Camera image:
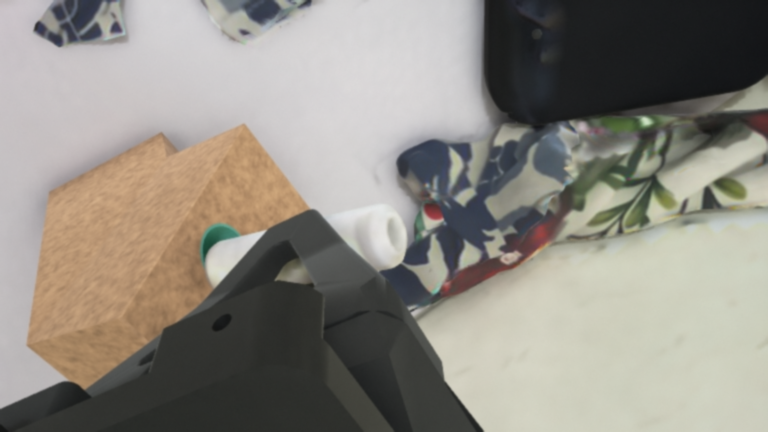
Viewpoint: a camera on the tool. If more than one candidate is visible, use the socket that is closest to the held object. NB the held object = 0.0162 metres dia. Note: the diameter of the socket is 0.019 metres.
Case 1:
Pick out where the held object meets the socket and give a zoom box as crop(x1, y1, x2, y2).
crop(110, 100, 420, 410)
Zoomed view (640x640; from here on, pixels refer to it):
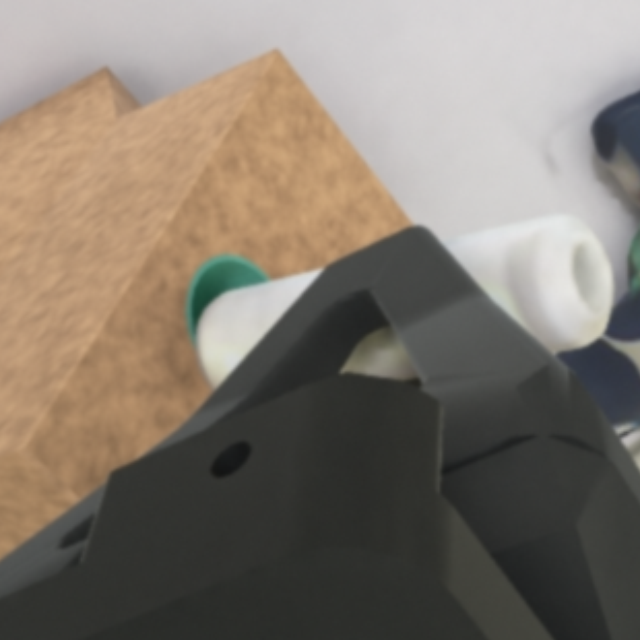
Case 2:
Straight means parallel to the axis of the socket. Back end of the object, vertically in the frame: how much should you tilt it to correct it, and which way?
4°, up
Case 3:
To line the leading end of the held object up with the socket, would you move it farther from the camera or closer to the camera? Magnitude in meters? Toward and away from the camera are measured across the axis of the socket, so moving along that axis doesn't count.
0.0077 m farther
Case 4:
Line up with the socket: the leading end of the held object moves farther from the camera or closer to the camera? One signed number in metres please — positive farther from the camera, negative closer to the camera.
0.0077
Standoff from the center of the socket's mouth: 0.0031 m
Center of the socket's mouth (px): (240, 324)
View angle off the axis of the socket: 48°
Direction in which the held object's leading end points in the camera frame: [-0.85, 0.19, 0.48]
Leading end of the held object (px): (227, 352)
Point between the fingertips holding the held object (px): (416, 304)
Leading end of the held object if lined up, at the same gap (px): (256, 319)
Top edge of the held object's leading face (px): (214, 300)
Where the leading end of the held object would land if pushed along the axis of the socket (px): (211, 357)
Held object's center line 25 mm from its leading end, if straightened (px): (367, 308)
